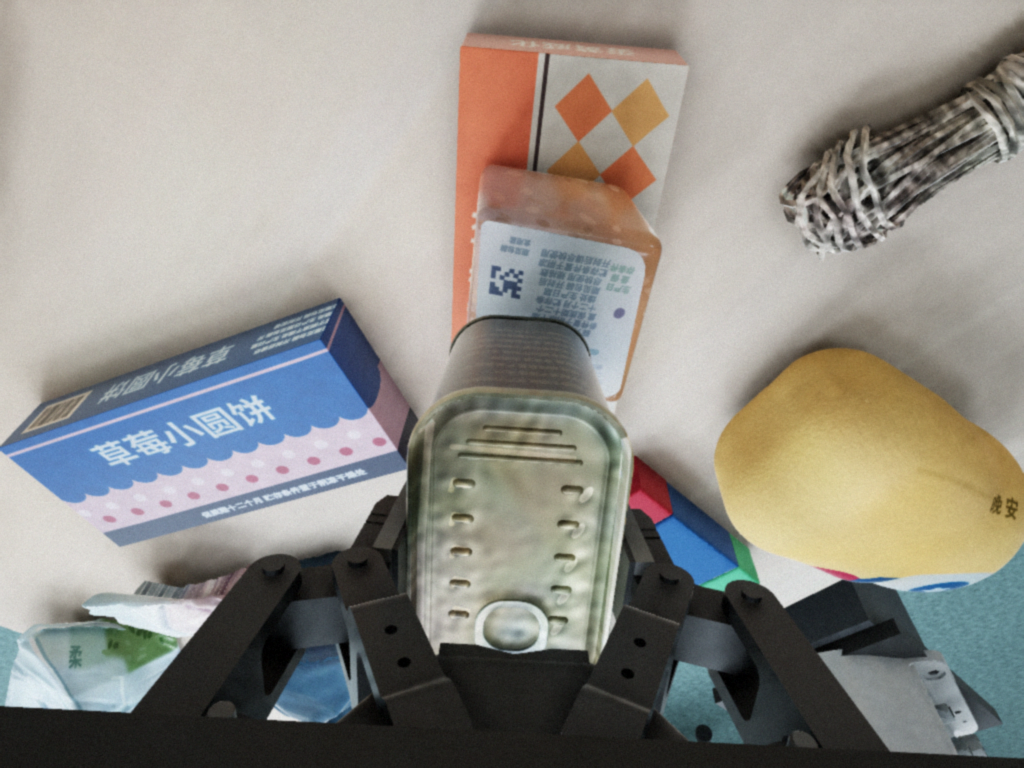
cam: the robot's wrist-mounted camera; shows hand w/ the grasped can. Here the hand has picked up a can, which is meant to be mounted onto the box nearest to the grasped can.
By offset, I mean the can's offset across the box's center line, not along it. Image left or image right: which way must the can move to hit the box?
Image right
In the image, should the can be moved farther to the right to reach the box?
Yes
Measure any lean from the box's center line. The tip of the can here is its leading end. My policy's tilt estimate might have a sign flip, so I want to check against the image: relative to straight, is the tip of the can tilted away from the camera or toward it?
The tip is tilted away from the camera.
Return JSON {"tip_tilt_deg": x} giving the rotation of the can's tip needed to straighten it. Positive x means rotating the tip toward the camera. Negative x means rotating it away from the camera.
{"tip_tilt_deg": 17}
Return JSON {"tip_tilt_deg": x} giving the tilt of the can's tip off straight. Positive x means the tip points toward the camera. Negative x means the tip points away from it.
{"tip_tilt_deg": -17}
